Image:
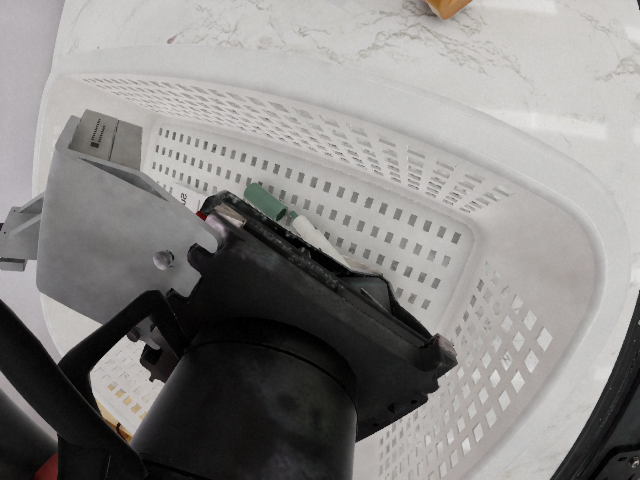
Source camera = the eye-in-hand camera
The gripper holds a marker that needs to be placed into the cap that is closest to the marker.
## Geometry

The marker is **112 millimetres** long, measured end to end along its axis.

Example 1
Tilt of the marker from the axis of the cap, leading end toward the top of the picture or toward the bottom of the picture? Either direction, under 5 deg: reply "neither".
Up
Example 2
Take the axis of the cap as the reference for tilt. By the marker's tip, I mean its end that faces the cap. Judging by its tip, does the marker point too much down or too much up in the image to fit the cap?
up
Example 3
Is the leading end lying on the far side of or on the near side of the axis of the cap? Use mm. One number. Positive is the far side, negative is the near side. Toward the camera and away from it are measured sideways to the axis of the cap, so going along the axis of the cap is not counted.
3.1
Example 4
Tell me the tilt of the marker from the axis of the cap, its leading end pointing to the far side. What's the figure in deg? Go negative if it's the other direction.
11
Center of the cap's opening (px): (281, 214)
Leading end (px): (291, 211)
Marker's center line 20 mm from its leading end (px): (308, 232)
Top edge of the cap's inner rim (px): (286, 208)
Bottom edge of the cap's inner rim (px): (276, 221)
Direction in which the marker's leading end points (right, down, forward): [-0.59, -0.71, 0.39]
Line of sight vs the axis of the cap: 69 deg
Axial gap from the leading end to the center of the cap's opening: 3.2 mm
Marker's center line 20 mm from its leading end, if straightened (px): (314, 229)
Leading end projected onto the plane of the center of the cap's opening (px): (287, 209)
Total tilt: 15 deg
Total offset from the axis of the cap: 6.5 mm
